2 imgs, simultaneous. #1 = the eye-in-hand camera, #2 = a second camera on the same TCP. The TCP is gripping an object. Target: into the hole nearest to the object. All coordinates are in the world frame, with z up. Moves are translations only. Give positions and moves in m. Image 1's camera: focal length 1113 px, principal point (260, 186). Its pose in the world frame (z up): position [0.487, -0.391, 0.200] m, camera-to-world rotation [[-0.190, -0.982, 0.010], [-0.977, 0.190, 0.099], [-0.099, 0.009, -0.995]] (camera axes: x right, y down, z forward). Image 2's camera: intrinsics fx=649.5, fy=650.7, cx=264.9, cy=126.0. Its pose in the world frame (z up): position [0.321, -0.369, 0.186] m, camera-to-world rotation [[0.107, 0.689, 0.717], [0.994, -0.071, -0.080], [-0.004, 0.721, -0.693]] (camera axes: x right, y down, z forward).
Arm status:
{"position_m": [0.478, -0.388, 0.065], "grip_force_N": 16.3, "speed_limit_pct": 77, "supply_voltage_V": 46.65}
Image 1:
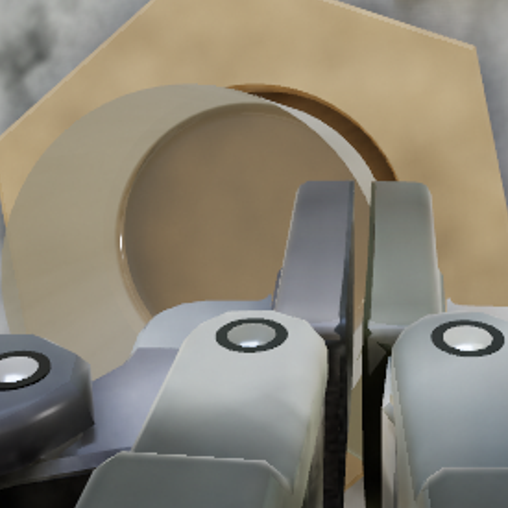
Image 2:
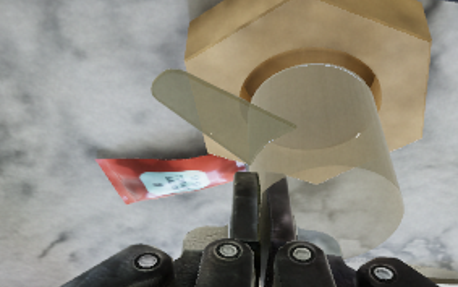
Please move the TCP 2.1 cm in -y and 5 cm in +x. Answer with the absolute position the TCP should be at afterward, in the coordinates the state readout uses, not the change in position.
[0.528, -0.409, 0.065]
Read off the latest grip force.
16.3 N
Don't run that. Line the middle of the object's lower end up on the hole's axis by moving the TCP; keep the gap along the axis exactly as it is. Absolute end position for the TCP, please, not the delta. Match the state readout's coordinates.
[0.478, -0.388, 0.065]
